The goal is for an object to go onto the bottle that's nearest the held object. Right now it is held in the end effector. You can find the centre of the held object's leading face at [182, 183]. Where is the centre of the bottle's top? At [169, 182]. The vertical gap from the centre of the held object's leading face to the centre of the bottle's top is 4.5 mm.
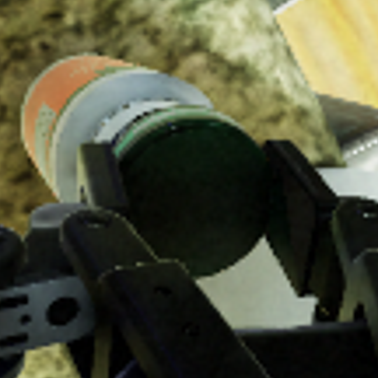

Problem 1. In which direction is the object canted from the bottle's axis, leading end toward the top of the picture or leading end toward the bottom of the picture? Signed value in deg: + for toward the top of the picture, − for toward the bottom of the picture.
+7.0
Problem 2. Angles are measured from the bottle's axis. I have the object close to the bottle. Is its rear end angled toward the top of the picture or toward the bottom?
Bottom
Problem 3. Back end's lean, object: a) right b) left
b
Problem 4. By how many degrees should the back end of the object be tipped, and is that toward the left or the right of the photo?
7.7°, toward the right.
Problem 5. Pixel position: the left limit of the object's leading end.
[101, 182]
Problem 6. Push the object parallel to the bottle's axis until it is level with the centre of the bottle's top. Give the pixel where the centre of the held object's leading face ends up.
[176, 179]
